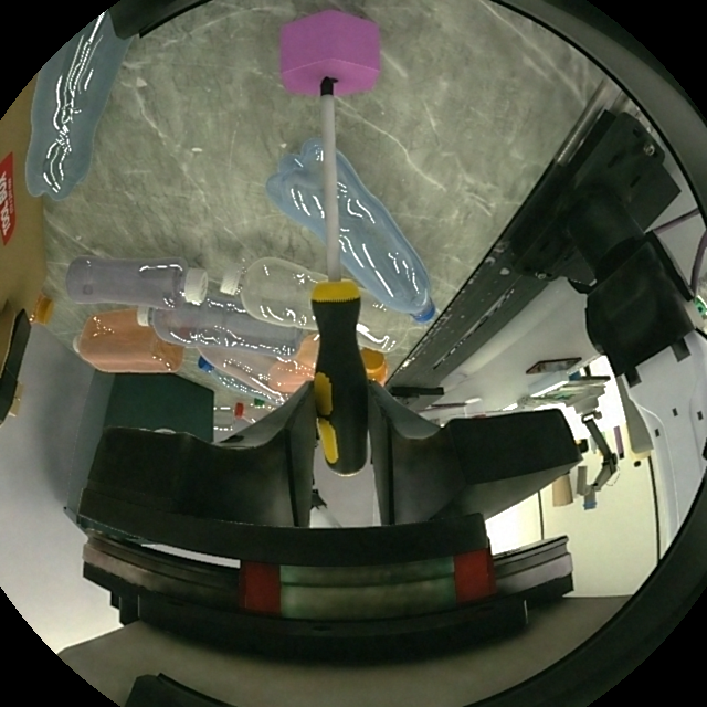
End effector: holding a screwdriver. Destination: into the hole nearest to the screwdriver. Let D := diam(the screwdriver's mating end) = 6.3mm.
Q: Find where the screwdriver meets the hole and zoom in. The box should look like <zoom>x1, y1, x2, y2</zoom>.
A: <zoom>260, 30, 380, 150</zoom>
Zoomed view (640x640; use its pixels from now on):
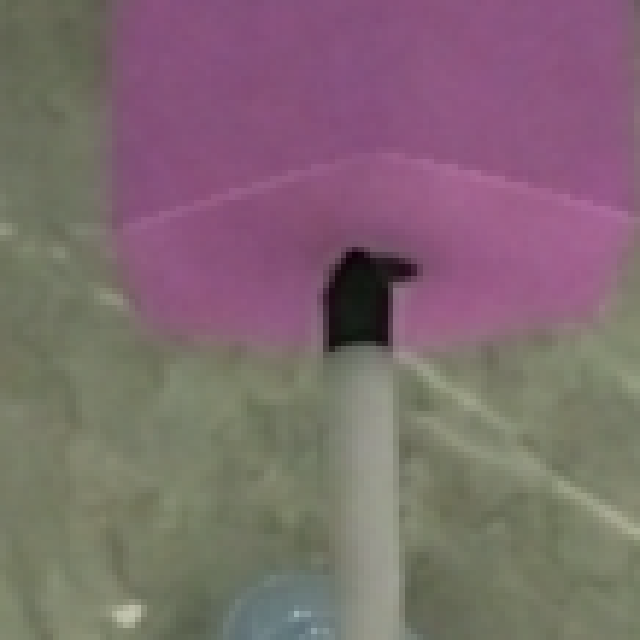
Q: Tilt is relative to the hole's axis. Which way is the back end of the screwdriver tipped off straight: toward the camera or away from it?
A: The back end is tipped toward the camera.
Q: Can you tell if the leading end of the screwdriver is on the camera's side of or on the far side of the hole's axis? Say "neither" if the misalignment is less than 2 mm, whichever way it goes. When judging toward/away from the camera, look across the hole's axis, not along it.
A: camera's side
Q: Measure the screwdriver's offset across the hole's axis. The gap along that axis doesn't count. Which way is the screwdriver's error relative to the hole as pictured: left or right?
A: Left
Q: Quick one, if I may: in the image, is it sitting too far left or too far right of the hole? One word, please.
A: left
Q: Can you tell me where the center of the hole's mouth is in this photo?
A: (374, 271)
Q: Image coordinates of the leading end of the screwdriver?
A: (355, 252)
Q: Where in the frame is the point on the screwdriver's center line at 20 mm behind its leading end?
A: (360, 437)
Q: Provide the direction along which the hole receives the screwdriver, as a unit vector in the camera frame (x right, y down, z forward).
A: [-0.02, -0.87, -0.50]
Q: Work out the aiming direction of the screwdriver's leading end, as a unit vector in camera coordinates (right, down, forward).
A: [-0.04, -0.93, -0.37]
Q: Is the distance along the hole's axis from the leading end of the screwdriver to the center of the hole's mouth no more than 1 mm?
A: yes
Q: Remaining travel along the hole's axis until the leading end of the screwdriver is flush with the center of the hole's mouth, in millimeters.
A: 1 mm
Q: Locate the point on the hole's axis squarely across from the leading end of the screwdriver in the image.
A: (374, 277)
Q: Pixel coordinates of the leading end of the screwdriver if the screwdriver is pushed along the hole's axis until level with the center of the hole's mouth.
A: (355, 246)
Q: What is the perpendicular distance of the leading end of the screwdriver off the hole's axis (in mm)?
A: 6
